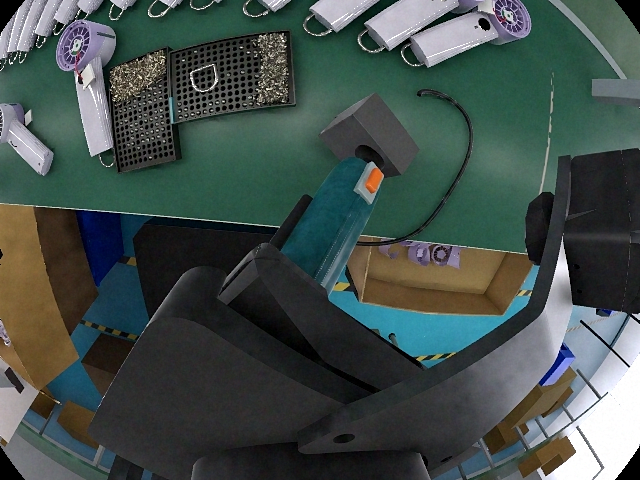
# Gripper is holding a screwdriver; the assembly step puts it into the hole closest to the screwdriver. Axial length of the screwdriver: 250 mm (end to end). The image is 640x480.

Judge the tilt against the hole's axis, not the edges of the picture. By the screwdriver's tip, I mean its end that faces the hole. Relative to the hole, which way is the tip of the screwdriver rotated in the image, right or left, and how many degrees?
Left, 6 degrees
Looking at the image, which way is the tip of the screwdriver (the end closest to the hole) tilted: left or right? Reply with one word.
left
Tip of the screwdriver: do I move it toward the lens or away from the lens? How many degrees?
Toward the lens, 19°
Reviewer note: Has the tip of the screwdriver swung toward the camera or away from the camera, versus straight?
The tip has swung 19° away from the camera.
